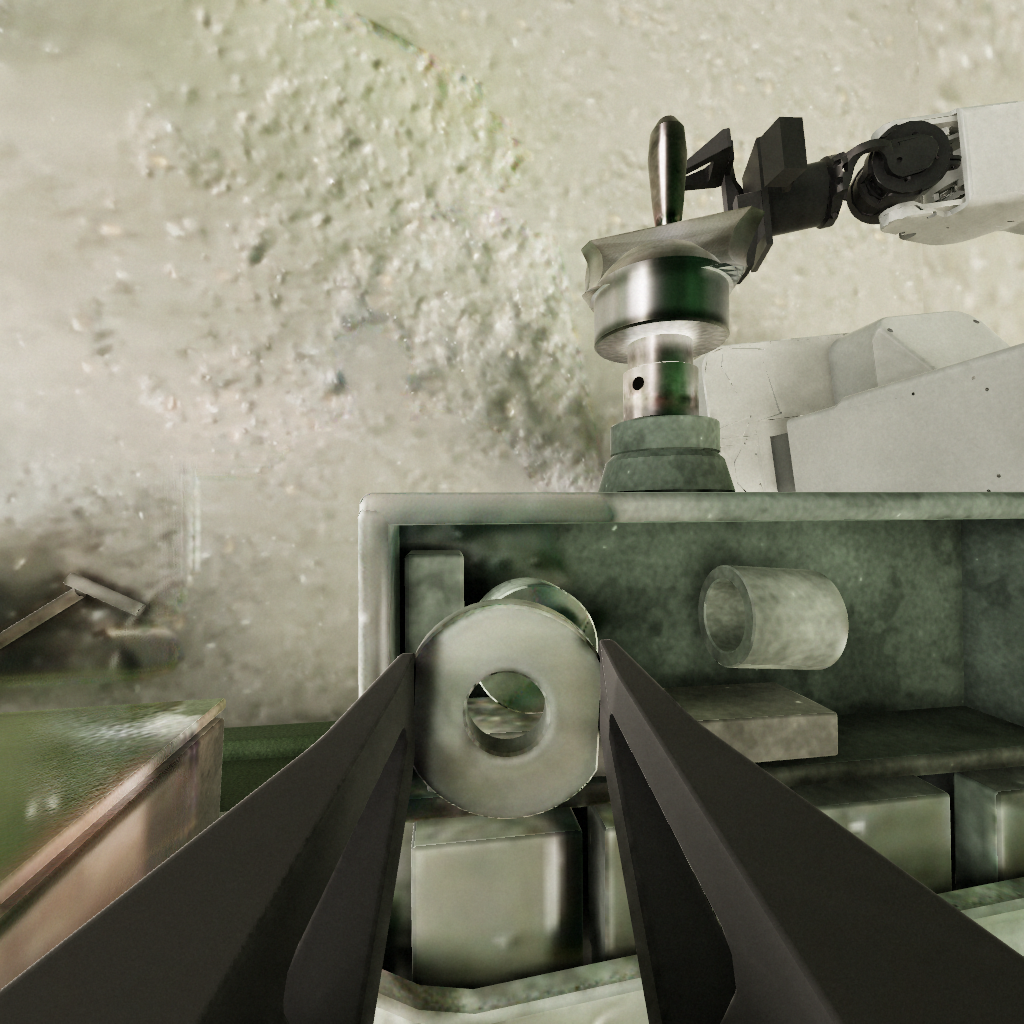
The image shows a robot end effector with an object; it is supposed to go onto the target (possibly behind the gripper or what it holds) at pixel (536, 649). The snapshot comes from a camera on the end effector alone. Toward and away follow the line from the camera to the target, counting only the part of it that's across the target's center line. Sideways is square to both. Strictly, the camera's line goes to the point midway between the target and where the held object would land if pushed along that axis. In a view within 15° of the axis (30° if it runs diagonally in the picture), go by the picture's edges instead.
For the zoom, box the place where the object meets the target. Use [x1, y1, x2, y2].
[210, 470, 610, 870]
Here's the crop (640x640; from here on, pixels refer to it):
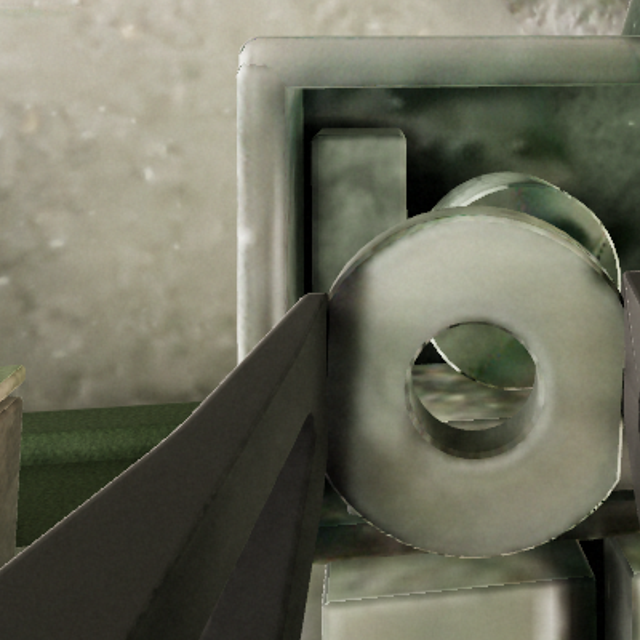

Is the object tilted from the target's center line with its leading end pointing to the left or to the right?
Right

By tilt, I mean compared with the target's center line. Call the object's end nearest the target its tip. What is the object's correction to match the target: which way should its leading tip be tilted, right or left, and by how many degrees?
Left, 8 degrees

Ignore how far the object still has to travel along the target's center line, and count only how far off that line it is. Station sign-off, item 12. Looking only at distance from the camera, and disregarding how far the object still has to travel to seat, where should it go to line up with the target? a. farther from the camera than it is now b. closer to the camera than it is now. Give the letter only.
a

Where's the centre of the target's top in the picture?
(522, 287)

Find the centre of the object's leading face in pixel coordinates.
(473, 367)

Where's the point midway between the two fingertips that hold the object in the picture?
(475, 317)

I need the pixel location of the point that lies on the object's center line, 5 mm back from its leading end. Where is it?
(473, 383)

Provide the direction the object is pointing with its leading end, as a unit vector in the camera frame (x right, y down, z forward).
[-0.01, -0.05, 1.00]

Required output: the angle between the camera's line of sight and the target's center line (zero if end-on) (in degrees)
18

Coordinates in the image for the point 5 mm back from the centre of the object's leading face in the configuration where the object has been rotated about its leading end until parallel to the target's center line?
(478, 381)

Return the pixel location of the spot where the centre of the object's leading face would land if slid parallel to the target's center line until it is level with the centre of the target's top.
(445, 289)
